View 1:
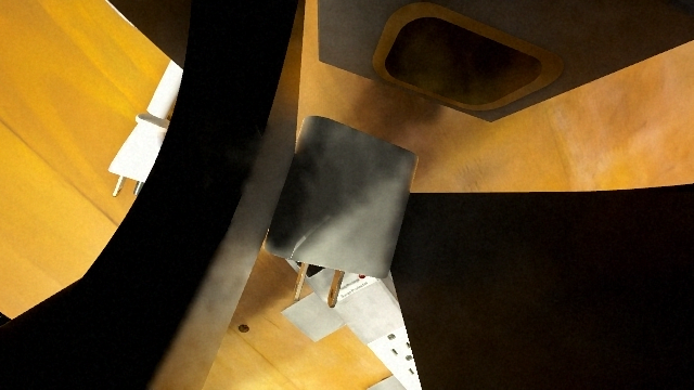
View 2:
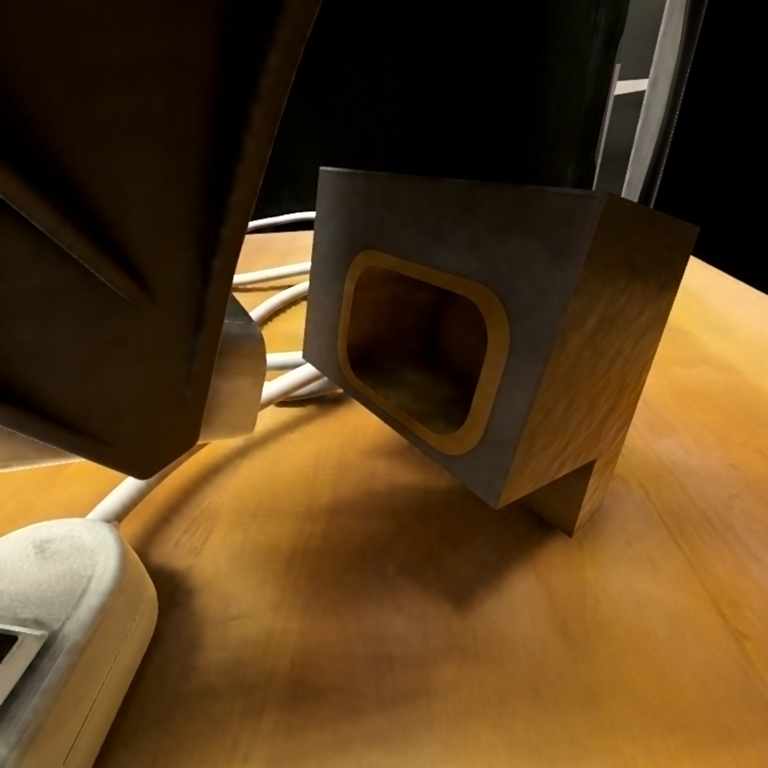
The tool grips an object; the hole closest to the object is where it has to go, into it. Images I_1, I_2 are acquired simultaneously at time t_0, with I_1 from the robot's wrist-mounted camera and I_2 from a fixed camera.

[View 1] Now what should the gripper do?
Tilt the object's tail end 4° to the far side, pivoting on its leading end. Twist it 8° counterclockwise, as seen from its tail end. Move the object 25 mm right. Then slide it straight in.
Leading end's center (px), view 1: (358, 145)
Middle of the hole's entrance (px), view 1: (453, 70)
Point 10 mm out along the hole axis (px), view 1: (446, 98)
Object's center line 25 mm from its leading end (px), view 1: (339, 211)
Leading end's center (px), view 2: (228, 351)
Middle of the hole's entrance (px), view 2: (403, 345)
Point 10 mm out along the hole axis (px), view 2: (369, 347)
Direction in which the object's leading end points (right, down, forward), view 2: [0.77, -0.06, 0.63]
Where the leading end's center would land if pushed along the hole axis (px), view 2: (344, 342)
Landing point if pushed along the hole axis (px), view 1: (382, 61)
